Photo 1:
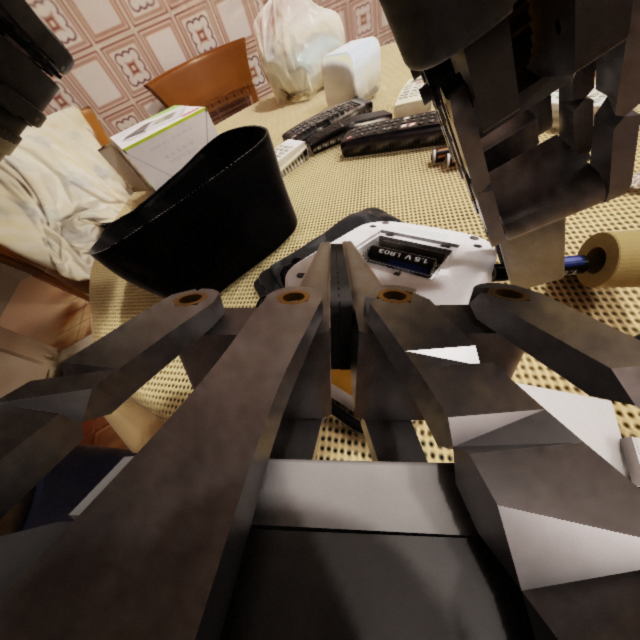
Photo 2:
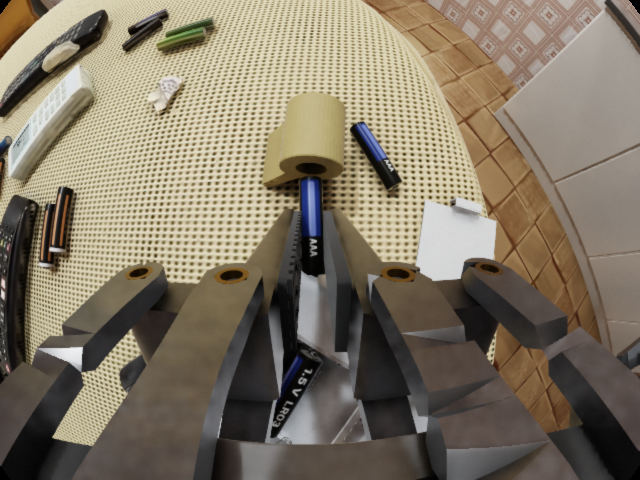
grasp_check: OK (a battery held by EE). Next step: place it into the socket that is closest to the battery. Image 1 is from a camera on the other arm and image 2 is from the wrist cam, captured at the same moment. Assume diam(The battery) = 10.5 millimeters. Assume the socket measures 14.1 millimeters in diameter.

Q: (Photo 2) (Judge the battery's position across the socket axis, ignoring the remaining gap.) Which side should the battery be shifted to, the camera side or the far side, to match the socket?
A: The camera side, 2.4 mm.

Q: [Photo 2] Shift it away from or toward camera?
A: Toward

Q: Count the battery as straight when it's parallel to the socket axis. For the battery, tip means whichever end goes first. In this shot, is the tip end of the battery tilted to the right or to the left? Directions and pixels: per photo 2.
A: It's tilted to the left.

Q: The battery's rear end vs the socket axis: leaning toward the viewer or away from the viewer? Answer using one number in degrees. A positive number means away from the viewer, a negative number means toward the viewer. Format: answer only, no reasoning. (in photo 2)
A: -1.0

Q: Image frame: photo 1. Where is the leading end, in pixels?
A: (582, 264)

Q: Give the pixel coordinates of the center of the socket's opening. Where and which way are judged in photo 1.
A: (594, 260)

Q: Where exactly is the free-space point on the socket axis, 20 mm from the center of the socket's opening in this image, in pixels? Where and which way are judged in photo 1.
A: (548, 263)

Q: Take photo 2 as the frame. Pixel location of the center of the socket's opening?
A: (311, 168)

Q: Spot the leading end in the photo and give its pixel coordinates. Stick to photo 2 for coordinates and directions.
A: (310, 179)

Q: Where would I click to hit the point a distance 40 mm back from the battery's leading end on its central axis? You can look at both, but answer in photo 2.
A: (313, 267)

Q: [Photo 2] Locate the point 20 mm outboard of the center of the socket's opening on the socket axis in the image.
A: (307, 211)

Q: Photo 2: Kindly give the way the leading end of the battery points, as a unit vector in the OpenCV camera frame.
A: [-0.04, -0.99, 0.13]

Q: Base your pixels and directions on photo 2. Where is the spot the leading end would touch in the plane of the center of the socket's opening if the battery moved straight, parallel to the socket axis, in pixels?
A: (311, 170)

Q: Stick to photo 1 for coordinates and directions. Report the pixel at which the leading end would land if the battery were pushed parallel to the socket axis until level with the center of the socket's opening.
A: (591, 263)

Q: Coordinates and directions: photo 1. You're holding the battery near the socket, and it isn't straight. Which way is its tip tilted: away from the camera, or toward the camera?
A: away

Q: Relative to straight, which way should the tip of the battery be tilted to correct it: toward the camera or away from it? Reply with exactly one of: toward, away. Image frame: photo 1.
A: toward
